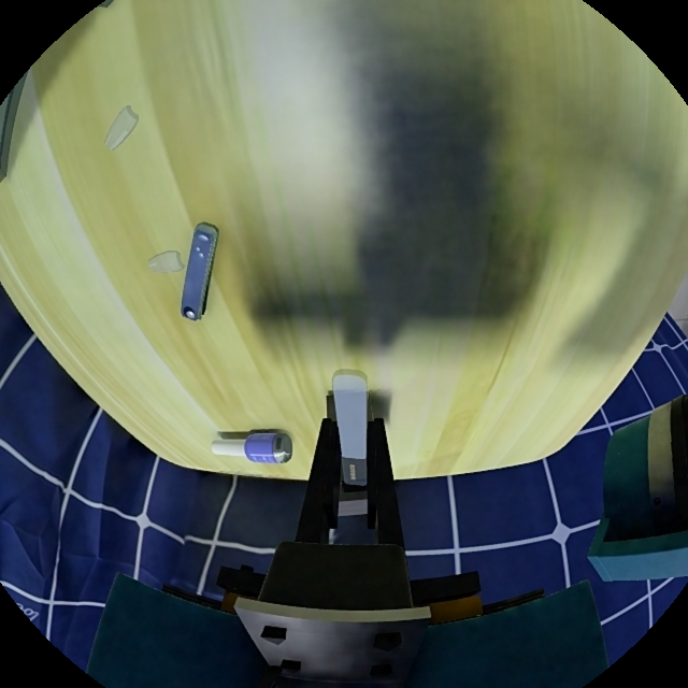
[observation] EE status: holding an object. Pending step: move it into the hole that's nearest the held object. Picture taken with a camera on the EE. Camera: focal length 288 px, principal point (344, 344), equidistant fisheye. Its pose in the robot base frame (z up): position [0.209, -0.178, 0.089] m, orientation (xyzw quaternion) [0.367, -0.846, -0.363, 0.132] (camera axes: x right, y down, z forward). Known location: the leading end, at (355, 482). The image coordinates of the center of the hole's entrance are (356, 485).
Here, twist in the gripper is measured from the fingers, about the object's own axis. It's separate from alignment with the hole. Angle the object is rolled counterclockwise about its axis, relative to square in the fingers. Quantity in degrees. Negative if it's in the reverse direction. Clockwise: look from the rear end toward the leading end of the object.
-7

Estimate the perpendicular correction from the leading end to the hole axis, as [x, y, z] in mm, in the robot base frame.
[-0.1, -0.1, 0.2]

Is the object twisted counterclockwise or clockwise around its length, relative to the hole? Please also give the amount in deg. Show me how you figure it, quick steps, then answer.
Across its leading end, its midline runs from (345, 481) to (366, 483)
Matched to the hole, that would run from (345, 483) to (366, 481)
So it's rolled about 12° clockwise
Answer: 12° clockwise

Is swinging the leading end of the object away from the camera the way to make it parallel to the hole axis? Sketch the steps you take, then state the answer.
Leading end at (355, 482)
50 mm back along its center line: (353, 436)
If it were straight, that would be at (351, 449)
The difference has a component of 13.1 px away from the camera
At about 2.05 px/mm, that's 13.1 / 2.05 = 6.4 mm
Its rear end leans asin(6.4 / 50) = 7° that way, so its leading end points toward the camera
Answer: yes

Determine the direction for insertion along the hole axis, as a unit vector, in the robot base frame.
[-0.77, 0.64, 0.00]

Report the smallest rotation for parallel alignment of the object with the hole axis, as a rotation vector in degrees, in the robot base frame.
[-5, -6, 1]
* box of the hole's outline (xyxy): [341, 478, 371, 492]
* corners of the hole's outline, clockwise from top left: (341, 480), (370, 478), (371, 490), (342, 492)
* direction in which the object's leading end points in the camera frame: [0.05, 0.79, 0.61]
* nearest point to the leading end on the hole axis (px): (356, 483)
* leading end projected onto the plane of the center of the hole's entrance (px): (356, 485)
